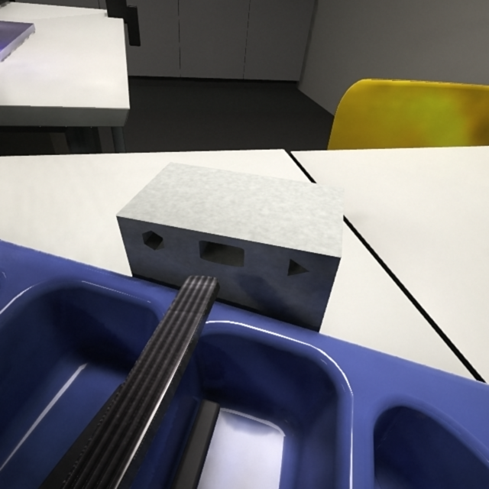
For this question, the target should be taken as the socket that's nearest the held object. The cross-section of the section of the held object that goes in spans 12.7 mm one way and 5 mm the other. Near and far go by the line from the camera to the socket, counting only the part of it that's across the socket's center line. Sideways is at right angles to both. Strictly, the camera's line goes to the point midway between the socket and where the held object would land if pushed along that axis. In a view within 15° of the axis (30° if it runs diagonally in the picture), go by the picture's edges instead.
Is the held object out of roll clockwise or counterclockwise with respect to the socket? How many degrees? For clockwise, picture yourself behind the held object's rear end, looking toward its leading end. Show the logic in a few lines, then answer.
Across its leading end, its midline runs from [189, 279] to [220, 281]
Matched to the socket, that would run from [188, 276] to [220, 284]
So it's rolled about 11° counterclockwise
So: counterclockwise, 11 deg
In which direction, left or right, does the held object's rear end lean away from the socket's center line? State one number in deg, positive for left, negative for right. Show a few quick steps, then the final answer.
Leading end at [204, 280]
50 mm back along its center line: [124, 433]
If it were straight, that would be at [128, 433]
The difference has a component of 3.5 px left
At about 4.42 px/mm, that's 3.5 / 4.42 = 0.8 mm
Its rear end leans asin(0.8 / 50) = 1° that way, so its leading end points right
So: +1
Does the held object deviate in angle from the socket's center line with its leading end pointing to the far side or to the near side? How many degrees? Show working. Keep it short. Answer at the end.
If it were straight, the held object would be seen about 50° from end-on
It's seen about 51° from end-on
Its rear end leans 51 - 50 = 1° to the far side, so its leading end points to the near side
So: near side, 1 deg
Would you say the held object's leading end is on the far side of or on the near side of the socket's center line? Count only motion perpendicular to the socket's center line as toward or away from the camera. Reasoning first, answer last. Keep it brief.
Leading end at [204, 280], socket at [221, 254]
Gap along the axis ≈ 16.8 mm
Pushed straight in, it lands at [219, 250]
Its miss has a component of 3.0 px to the near side
Scale that way ≈ 1.87 px/mm
Offset = 3.0 / 1.87 = 1.6 mm
So: near side
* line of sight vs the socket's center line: 44 deg
